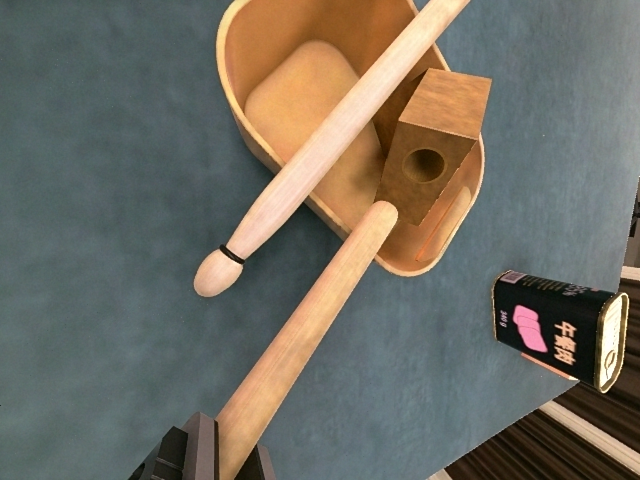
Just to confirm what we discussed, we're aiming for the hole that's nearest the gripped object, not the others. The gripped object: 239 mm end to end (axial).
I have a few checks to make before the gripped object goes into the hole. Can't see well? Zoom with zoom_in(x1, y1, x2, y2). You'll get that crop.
zoom_in(290, 140, 490, 340)
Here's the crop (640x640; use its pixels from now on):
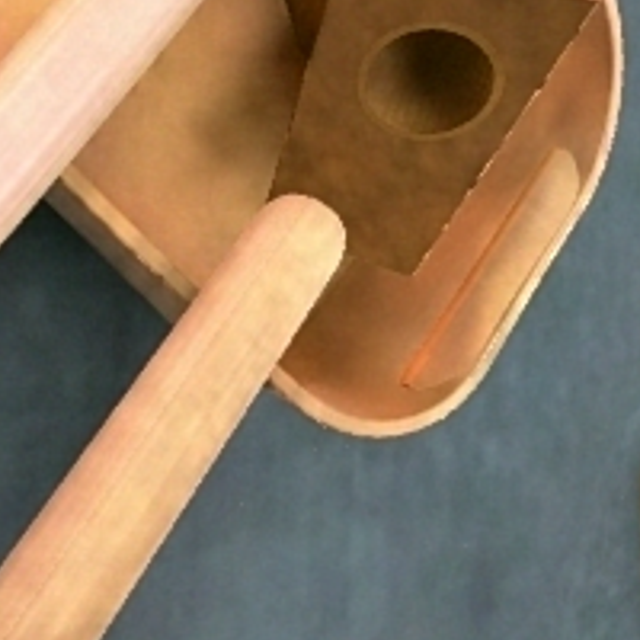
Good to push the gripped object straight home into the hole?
Not yet. Tilt the gripped object's back end 7° right, pivoting on its leading end. Move the gripped object 0.0080 m right and 0.0213 m toward the camera. Then slide it straight in.
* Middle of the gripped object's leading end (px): (308, 222)
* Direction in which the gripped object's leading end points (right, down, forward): [0.57, -0.70, 0.42]
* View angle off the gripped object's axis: 48°
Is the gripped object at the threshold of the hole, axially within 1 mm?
No
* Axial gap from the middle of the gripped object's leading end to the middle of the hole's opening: 0.0130 m
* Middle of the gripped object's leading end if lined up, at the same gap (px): (403, 142)
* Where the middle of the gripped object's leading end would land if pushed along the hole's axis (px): (332, 170)
